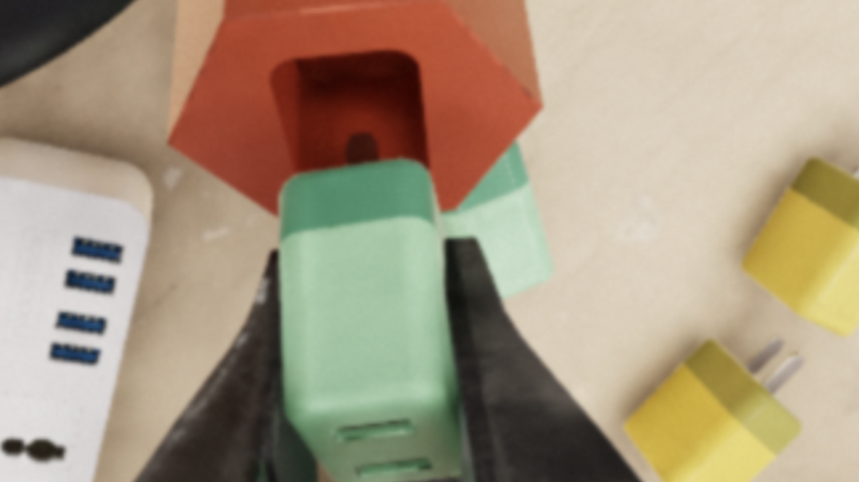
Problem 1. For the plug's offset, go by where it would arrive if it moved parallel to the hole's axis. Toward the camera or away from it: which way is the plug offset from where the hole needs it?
Away
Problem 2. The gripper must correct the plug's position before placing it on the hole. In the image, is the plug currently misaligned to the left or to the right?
To the right
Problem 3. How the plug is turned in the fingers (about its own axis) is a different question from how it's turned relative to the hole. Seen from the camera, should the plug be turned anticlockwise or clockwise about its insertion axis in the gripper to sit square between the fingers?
Clockwise
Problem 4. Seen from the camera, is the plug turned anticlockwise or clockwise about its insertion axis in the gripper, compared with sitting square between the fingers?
Anticlockwise
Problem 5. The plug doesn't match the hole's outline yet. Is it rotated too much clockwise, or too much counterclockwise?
It's rotated too much counterclockwise.
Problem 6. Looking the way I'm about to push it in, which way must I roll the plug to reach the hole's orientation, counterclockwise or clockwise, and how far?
Clockwise, 4.9°.
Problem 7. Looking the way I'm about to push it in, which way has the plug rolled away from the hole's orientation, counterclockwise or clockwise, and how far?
Counterclockwise, 4.9°.
